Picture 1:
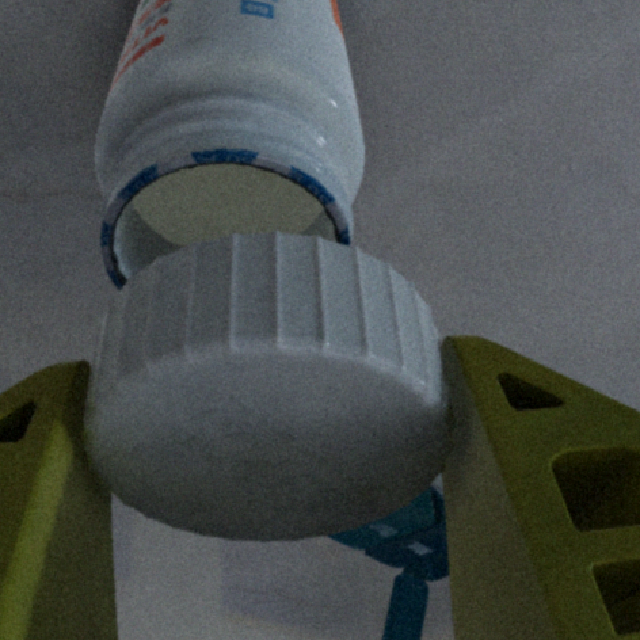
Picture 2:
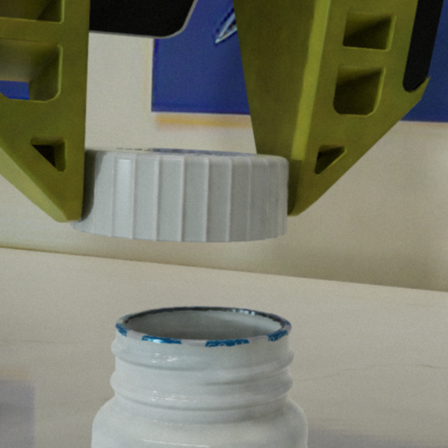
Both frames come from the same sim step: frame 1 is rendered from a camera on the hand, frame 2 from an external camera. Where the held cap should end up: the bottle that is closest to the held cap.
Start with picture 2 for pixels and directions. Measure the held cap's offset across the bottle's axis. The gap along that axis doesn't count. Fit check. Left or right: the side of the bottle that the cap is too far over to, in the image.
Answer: Left
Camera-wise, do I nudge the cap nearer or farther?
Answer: farther
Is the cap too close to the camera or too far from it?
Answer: Too close
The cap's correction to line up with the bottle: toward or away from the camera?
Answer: Away
